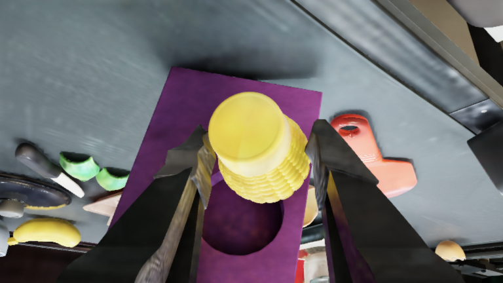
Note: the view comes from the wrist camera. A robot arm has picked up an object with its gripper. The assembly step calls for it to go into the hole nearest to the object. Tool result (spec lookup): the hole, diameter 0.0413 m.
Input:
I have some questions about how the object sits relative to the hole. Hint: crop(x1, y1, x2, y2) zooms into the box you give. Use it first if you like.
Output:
crop(150, 23, 410, 283)
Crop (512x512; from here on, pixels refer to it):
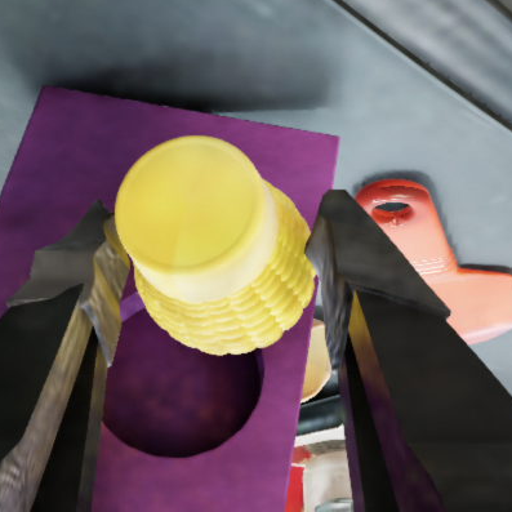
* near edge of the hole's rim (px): (173, 458)
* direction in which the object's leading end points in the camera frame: [0.23, 0.34, 0.91]
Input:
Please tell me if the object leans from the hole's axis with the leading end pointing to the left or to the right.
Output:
right
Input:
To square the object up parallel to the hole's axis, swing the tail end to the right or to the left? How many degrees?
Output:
right, 13 degrees
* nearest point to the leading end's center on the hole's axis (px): (172, 343)
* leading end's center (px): (230, 270)
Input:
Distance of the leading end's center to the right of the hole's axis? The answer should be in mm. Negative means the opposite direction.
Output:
12.3
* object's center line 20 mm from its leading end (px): (210, 240)
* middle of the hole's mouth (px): (175, 365)
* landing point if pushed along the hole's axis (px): (227, 297)
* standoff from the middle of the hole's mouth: 16.9 mm
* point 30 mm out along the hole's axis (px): (170, 323)
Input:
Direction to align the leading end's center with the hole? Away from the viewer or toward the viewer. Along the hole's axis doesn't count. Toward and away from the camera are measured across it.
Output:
toward
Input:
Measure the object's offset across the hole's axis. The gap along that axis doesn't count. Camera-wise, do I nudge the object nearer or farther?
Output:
nearer
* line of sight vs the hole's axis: 16 degrees
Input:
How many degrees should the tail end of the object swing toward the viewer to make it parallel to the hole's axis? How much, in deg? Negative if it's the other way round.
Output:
-6
